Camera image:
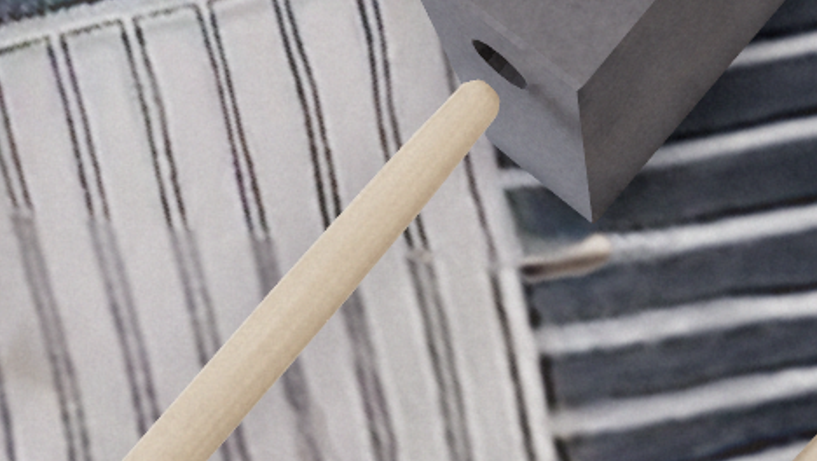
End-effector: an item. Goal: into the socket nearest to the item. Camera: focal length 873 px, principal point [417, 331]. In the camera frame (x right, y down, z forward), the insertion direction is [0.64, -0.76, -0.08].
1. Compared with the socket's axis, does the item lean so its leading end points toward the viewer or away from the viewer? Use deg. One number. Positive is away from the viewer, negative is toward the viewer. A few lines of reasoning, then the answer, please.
If it were straight, the item would be seen about 80° from end-on
It's seen about 69° from end-on
Its rear end leans 80 - 69 = 11° toward the viewer, so its leading end points away from the viewer
So: 11

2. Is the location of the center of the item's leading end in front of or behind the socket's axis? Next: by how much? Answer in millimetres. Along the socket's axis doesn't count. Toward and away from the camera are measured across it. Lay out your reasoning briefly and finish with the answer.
Leading end at [487, 91], socket at [500, 64]
Gap along the axis ≈ 2.9 mm
Pushed straight in, it lands at [508, 65]
Its miss has a component of 5.2 px toward the viewer
Scale that way ≈ 2.45 px/mm
Offset = 5.2 / 2.45 = 2.1 mm
So: 2.1 mm in front

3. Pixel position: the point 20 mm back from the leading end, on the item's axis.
[335, 265]

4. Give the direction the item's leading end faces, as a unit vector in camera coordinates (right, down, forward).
[0.64, -0.76, 0.12]

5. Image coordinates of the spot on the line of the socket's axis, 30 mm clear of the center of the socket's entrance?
[285, 324]

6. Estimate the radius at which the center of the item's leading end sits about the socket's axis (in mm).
2.2
